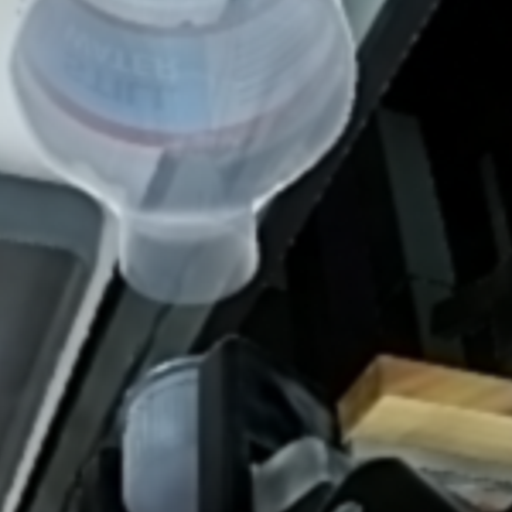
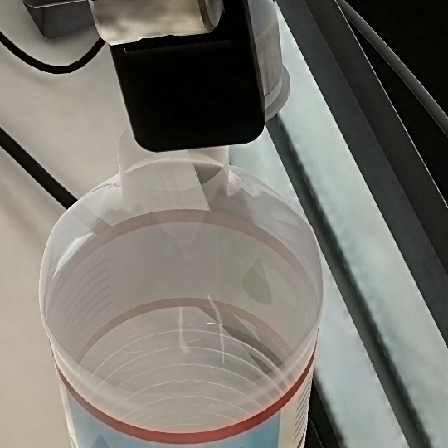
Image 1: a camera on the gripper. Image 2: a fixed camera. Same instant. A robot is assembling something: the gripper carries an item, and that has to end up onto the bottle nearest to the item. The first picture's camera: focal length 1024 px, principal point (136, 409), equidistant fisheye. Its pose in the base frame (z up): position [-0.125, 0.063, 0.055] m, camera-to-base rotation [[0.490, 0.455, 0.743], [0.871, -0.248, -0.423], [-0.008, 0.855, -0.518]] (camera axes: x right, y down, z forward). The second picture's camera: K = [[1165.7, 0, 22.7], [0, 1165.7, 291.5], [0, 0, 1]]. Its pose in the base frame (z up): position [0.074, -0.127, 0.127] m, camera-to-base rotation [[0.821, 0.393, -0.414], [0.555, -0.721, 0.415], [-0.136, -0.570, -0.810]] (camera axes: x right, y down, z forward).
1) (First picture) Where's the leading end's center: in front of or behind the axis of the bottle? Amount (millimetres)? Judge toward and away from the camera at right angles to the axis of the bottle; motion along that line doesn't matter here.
Behind, 11.1 mm
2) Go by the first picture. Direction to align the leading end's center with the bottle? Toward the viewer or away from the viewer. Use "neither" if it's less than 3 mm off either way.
Toward
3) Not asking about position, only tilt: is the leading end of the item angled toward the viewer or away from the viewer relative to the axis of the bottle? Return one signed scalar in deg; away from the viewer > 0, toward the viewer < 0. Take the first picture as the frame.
13
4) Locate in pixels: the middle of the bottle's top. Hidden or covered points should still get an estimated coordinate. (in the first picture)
(186, 207)
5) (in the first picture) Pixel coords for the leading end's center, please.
(205, 417)
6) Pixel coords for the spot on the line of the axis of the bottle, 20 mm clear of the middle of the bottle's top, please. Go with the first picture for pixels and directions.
(189, 301)
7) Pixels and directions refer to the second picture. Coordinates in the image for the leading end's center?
(213, 96)
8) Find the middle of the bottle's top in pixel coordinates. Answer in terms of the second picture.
(174, 187)
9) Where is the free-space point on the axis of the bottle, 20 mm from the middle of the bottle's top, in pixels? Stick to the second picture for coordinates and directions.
(171, 121)
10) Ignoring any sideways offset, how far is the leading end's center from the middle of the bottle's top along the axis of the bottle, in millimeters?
34.6 mm
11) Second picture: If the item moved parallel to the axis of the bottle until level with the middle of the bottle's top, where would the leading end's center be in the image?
(213, 216)
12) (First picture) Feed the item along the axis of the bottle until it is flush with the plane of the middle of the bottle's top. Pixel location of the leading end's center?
(199, 249)
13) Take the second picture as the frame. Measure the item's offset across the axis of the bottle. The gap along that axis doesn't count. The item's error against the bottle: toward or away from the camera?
Toward
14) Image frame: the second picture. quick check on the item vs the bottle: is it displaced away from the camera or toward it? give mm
toward the camera, 8.2 mm
